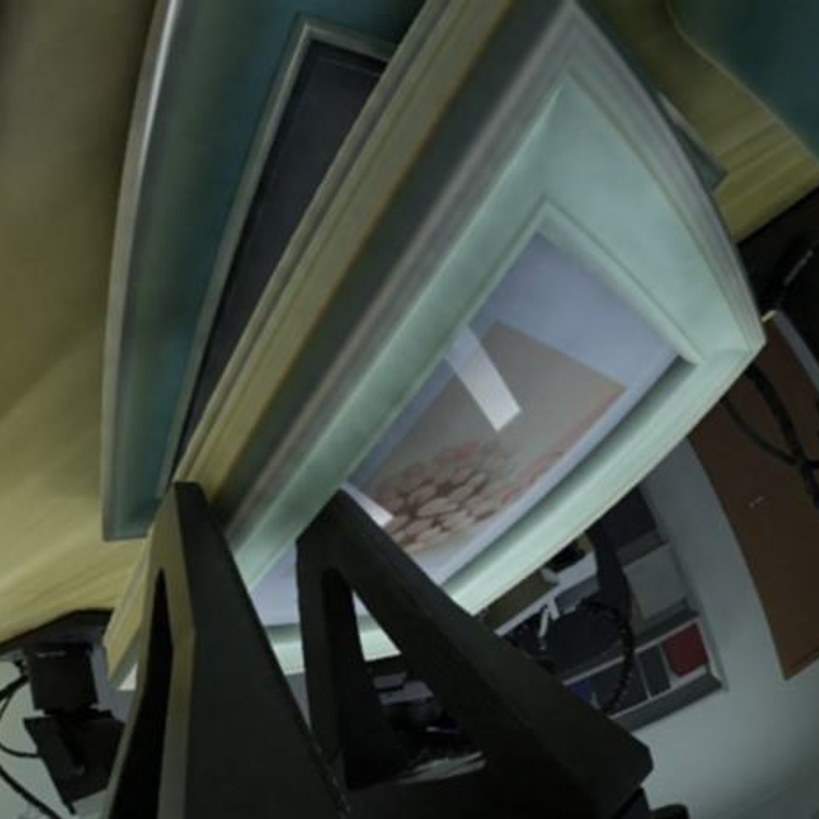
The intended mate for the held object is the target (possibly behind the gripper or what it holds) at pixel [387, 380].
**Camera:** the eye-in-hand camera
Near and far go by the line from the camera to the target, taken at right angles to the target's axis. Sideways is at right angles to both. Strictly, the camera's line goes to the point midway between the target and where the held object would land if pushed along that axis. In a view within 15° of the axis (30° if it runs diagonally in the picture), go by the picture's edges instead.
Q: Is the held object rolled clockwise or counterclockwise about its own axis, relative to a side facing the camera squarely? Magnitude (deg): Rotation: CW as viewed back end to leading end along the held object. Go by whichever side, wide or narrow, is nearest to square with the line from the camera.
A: Counterclockwise, 35 degrees

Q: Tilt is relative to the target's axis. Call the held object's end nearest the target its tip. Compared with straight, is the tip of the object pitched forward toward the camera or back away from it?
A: The tip is pitched back away from the camera.

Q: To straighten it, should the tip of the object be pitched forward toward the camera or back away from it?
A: The tip should be pitched forward toward the camera.

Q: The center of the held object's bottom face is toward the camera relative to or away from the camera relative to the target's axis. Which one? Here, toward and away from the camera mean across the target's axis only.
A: Away

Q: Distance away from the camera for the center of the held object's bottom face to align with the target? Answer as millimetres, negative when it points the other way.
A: -17.6

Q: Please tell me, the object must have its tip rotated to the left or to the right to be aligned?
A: To the right.

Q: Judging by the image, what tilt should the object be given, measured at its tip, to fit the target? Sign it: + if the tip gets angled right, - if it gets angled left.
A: 5°

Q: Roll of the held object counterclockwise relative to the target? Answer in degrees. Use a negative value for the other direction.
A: -11

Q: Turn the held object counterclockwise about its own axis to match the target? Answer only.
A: Yes
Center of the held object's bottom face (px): [433, 485]
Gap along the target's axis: 26.2 mm
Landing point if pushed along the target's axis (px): [398, 406]
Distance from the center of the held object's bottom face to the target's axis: 17.6 mm
